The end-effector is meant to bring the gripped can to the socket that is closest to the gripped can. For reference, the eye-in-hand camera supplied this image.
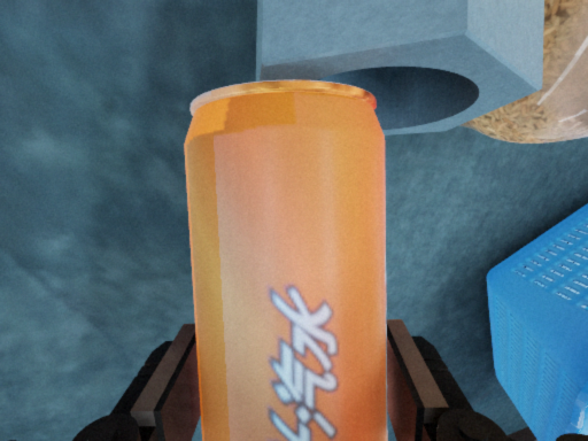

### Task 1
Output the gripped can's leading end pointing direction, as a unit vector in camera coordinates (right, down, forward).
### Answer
[-0.03, -1.00, -0.09]
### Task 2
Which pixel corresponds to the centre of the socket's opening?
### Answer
[377, 106]
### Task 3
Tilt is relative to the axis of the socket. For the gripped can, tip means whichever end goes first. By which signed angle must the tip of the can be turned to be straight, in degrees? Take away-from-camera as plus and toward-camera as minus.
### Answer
+6°
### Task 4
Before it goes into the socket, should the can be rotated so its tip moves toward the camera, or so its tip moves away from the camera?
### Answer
It should be rotated so its tip moves away from the camera.
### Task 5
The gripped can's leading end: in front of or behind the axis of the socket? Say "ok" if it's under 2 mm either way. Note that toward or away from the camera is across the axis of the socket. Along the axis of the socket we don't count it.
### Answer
In front
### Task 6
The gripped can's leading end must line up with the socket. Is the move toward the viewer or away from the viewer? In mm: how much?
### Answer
13.5 mm away
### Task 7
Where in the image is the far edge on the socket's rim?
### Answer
[367, 130]
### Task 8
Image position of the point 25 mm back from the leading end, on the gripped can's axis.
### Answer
[287, 198]
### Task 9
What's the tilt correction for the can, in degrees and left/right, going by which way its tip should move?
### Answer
3° right
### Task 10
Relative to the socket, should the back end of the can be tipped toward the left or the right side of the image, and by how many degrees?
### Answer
Toward the left side, 3 degrees
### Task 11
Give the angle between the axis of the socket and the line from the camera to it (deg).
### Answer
72
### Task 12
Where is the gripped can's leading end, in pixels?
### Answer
[283, 107]
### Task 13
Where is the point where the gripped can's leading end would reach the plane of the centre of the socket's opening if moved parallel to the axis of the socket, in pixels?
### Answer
[284, 91]
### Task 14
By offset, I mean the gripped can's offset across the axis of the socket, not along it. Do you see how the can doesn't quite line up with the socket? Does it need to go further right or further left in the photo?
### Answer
It needs to go further right.
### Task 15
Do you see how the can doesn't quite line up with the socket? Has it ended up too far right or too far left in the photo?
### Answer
It's ended up too far left.
